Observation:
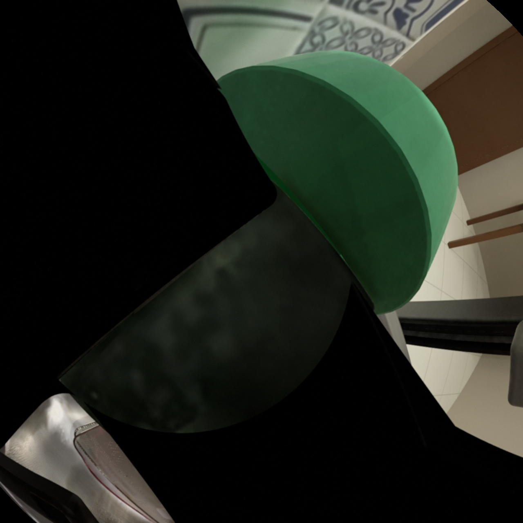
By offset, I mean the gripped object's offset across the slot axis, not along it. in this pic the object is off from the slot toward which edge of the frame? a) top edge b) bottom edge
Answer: b
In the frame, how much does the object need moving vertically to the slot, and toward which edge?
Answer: 19.2 mm, toward the top edge
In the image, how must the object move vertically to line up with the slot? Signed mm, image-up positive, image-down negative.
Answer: +19.2 mm
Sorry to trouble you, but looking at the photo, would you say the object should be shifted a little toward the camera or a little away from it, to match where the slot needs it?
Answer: away
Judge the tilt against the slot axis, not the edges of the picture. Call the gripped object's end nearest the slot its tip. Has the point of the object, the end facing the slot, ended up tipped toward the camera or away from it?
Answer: Toward the camera
